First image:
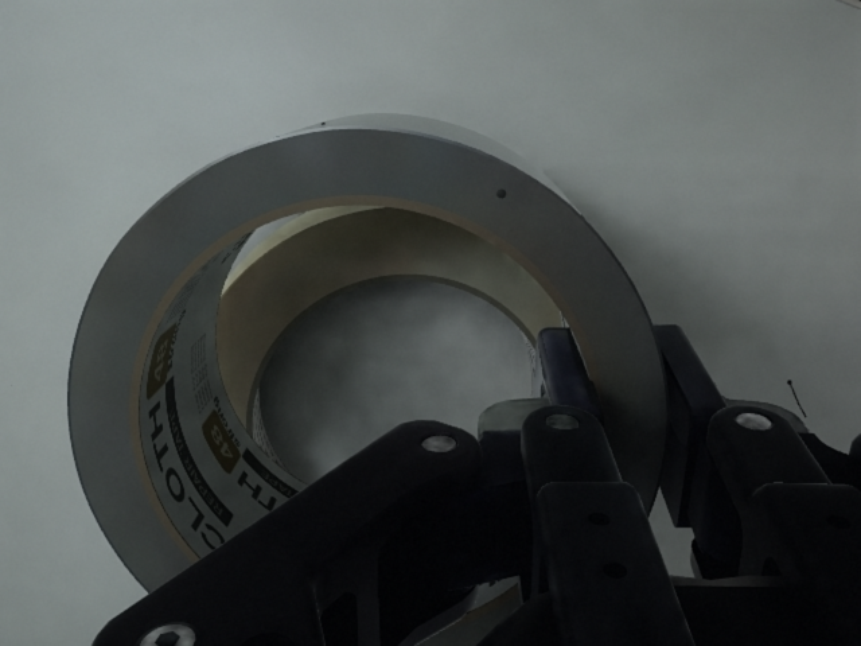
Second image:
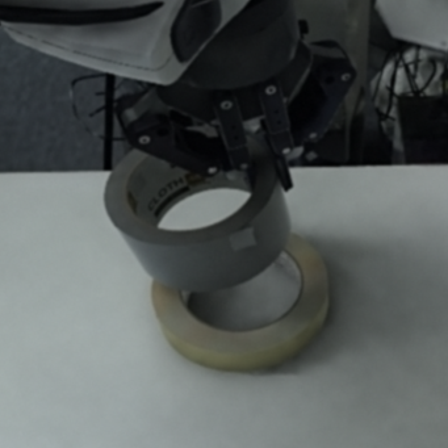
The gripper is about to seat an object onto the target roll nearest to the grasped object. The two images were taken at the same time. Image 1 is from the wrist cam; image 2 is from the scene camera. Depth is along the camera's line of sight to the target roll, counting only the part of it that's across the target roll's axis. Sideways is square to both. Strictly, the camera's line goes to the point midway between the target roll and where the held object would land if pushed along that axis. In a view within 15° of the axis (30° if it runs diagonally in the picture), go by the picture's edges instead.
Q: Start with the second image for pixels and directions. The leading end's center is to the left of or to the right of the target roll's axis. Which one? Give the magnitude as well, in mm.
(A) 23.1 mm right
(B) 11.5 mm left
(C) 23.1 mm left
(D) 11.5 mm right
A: B
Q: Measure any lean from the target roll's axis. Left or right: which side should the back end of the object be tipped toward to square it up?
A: Right
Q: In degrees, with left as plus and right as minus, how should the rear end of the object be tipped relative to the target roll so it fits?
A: -9°
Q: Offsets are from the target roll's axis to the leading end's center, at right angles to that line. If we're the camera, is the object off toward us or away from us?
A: away from us
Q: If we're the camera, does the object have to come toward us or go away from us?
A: toward us
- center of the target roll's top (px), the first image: (405,426)
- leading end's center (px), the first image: (388,348)
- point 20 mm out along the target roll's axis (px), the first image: (412,459)
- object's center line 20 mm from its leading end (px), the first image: (380,377)
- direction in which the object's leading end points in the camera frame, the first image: [0.03, -0.27, 0.96]
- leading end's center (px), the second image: (215,230)
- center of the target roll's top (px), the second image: (242,283)
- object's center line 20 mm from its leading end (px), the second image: (206,211)
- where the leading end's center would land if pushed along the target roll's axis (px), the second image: (219,254)
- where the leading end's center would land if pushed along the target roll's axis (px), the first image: (381,315)
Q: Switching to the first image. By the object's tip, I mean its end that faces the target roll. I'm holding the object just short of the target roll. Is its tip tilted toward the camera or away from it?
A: Away from the camera.
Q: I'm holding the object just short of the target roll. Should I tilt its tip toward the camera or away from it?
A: Toward the camera.
